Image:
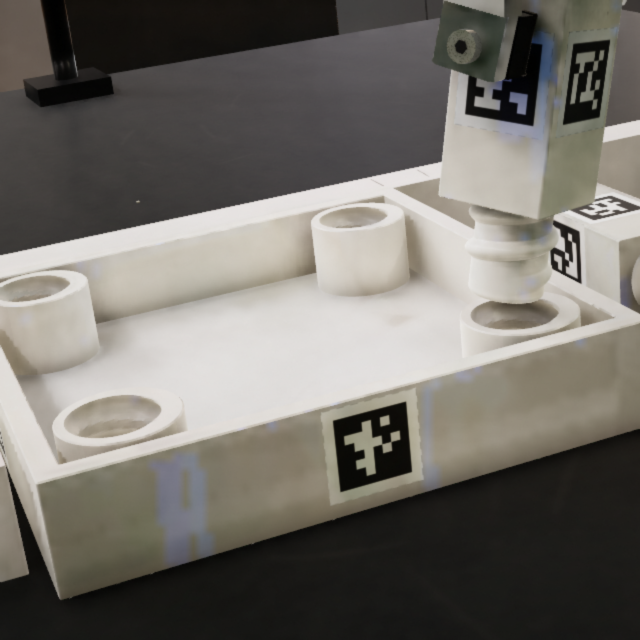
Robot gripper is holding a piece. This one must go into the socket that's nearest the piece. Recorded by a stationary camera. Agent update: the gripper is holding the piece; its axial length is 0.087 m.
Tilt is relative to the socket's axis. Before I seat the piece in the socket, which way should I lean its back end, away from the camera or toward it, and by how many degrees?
Toward the camera, by 4 degrees.
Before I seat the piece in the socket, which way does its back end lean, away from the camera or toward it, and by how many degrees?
Away from the camera, by 4 degrees.
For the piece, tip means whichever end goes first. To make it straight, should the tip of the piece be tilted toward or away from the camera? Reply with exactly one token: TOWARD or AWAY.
AWAY
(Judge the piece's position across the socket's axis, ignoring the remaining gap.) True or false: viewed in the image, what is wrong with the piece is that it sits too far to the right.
False
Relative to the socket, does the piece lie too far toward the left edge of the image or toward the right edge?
It lies too far toward the left edge.
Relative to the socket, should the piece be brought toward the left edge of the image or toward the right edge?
It should be brought toward the right edge.
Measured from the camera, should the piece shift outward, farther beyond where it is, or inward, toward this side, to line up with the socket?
Outward
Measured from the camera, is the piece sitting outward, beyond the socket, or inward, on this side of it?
Inward
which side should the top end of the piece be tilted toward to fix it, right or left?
left
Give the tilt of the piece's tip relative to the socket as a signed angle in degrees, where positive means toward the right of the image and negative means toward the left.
-10°
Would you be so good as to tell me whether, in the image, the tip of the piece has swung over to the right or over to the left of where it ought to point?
It has swung 10° over to the left.
